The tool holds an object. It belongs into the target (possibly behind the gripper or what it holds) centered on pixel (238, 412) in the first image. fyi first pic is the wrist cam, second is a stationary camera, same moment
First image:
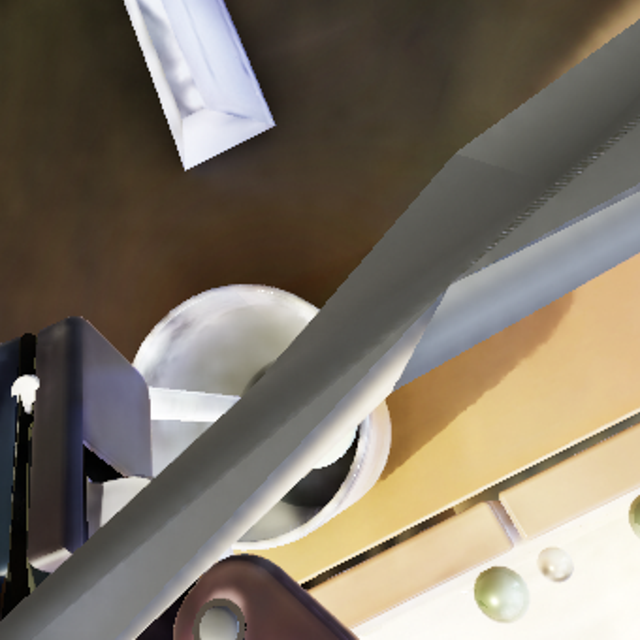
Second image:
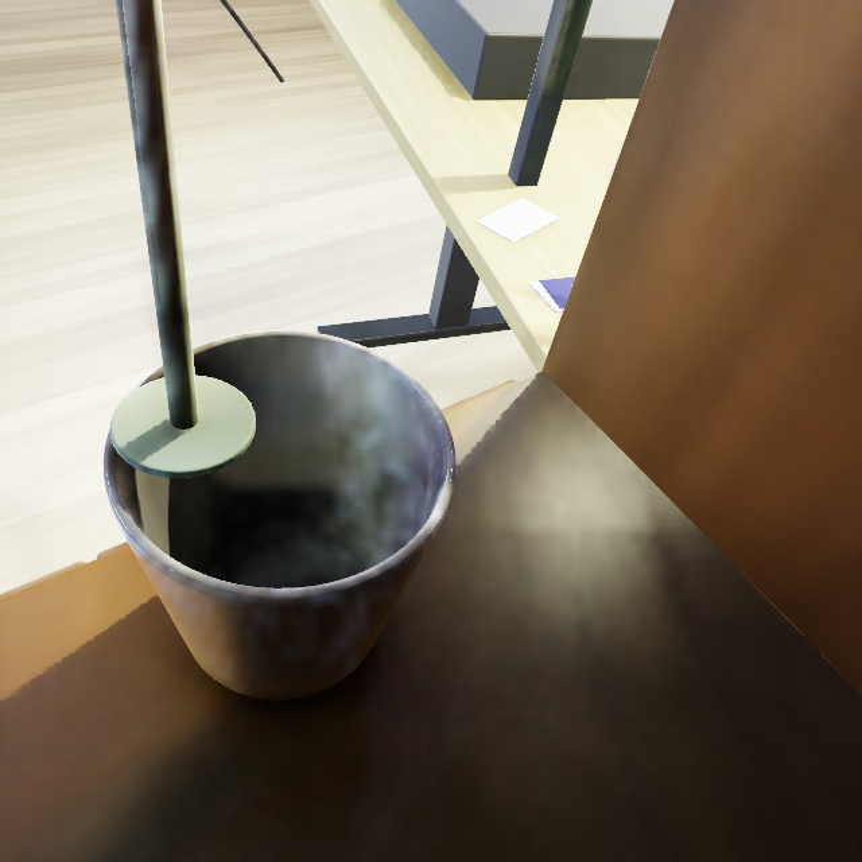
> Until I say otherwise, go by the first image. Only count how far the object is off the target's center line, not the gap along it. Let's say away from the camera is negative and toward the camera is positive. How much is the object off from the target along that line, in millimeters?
+18.7 mm

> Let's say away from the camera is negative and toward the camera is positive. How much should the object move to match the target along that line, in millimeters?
-18.7 mm

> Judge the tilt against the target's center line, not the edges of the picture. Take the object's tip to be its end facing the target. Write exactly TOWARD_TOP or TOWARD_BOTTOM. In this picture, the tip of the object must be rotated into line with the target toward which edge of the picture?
TOWARD_BOTTOM

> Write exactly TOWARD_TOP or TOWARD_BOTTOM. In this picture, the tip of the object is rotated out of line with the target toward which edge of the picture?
TOWARD_TOP
